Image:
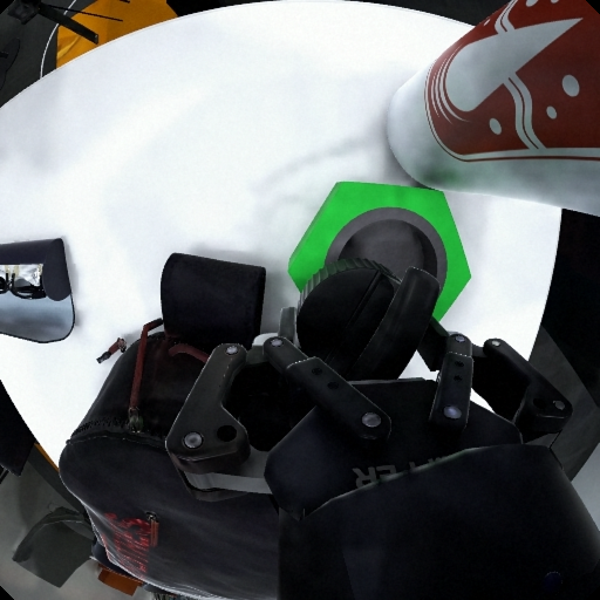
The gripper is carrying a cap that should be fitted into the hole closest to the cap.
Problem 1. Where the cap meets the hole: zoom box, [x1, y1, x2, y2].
[170, 160, 460, 450]
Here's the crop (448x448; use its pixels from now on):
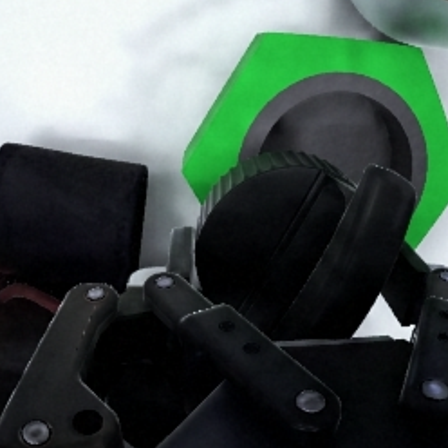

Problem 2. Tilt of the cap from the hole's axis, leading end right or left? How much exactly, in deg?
0°

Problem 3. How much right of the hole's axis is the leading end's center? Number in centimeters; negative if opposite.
-2.49

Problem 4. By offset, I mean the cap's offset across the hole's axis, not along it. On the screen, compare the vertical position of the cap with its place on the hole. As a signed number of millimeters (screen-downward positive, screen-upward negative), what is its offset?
+20.8 mm

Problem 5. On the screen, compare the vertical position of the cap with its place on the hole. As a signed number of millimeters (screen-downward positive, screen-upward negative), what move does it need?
-20.8 mm

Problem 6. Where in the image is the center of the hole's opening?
(338, 175)

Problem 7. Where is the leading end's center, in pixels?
(281, 231)

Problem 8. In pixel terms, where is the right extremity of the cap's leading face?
(360, 231)

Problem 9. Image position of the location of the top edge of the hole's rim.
(344, 91)

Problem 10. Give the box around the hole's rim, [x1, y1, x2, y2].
[256, 91, 412, 250]

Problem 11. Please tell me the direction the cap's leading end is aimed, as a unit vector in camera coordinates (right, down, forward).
[0.00, -0.39, 0.92]

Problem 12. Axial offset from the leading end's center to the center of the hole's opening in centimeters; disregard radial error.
1.04 cm

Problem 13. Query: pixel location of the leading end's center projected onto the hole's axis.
(345, 183)

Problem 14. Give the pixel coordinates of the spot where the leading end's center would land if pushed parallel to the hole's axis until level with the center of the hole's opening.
(276, 221)
